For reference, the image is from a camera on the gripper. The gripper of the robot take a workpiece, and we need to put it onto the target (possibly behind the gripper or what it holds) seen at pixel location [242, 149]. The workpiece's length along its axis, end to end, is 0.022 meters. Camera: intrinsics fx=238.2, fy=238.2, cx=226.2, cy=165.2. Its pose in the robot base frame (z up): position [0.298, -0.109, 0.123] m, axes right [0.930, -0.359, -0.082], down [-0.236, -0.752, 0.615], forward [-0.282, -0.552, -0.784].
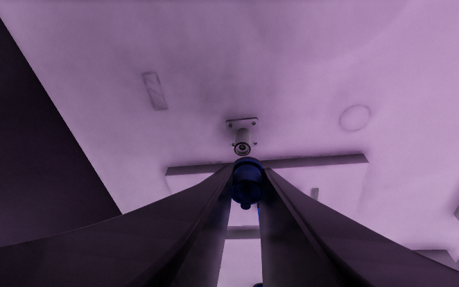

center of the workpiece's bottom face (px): (247, 169)
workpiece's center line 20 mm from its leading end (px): (245, 202)
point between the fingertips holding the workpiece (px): (246, 173)
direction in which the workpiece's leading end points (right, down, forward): [0.10, -0.59, 0.80]
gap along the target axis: 17.7 mm
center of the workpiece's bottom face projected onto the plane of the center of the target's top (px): (248, 147)
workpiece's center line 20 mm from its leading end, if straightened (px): (246, 203)
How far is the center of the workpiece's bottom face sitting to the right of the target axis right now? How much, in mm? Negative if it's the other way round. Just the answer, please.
2.8
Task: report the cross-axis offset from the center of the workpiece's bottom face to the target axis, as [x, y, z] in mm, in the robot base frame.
[-3.2, -0.6, 0.0]
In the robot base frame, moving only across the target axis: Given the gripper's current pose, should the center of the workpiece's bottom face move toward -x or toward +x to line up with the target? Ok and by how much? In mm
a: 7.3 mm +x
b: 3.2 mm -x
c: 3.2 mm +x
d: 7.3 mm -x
b
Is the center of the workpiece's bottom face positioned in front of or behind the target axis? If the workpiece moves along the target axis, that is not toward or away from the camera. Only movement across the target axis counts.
in front
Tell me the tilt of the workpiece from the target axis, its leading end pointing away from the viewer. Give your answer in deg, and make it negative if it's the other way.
2
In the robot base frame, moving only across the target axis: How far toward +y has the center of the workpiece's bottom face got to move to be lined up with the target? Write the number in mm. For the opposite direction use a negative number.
-0.6
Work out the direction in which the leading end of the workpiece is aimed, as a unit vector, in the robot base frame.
[0.01, -0.03, -1.00]
